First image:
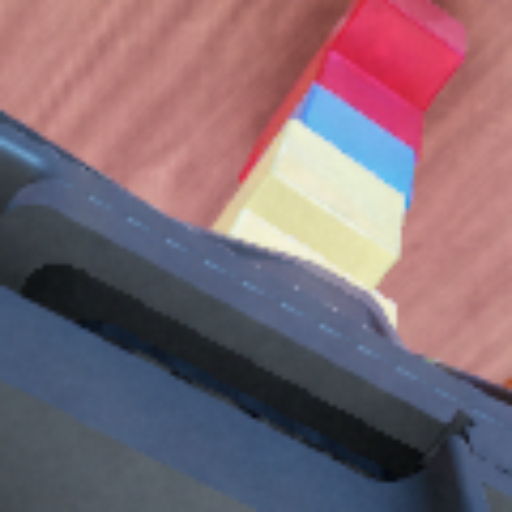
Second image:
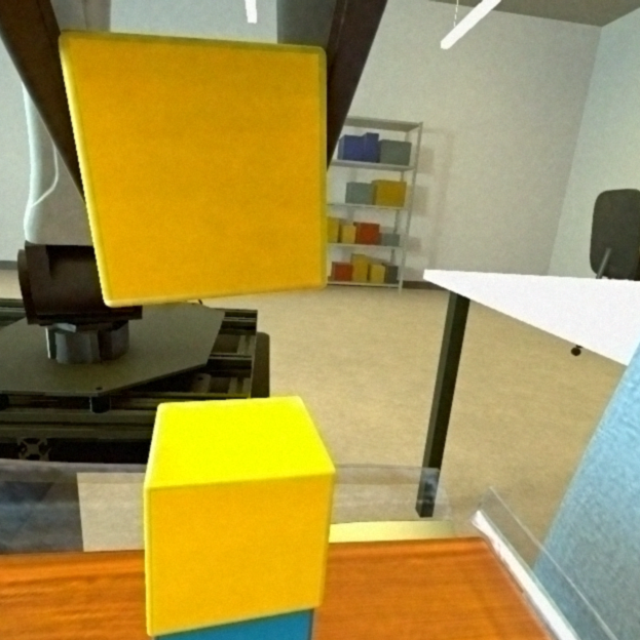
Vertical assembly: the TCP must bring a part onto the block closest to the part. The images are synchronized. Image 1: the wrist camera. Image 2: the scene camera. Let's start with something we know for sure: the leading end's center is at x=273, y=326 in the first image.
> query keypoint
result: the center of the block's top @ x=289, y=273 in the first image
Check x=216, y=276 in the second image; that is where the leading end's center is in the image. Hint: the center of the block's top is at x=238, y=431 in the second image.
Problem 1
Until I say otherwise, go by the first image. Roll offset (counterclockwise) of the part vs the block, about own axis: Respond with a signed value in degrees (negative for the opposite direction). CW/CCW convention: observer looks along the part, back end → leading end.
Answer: 2
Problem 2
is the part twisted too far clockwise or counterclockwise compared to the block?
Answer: counterclockwise
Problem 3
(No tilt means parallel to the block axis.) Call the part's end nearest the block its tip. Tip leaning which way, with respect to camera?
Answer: Away from the camera.
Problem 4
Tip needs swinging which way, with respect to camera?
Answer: Toward the camera.
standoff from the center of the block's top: 29 mm
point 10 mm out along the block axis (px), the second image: x=239, y=381
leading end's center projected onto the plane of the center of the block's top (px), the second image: x=214, y=437
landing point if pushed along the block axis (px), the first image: x=295, y=251
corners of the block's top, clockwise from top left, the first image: x=270, y=165, x=403, y=256, x=307, y=372, x=181, y=289
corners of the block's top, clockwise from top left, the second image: x=157, y=400, x=301, y=394, x=341, y=470, x=138, y=488
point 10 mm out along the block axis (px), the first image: x=282, y=297
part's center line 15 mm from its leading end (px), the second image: x=206, y=178
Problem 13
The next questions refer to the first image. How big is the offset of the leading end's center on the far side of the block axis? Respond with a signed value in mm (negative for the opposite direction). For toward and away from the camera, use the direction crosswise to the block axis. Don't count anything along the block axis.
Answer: -5
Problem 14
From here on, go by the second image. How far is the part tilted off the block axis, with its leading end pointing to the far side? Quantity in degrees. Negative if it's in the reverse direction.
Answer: 3
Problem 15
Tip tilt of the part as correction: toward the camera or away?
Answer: As correction, the tip should be tilted 3° toward the camera.
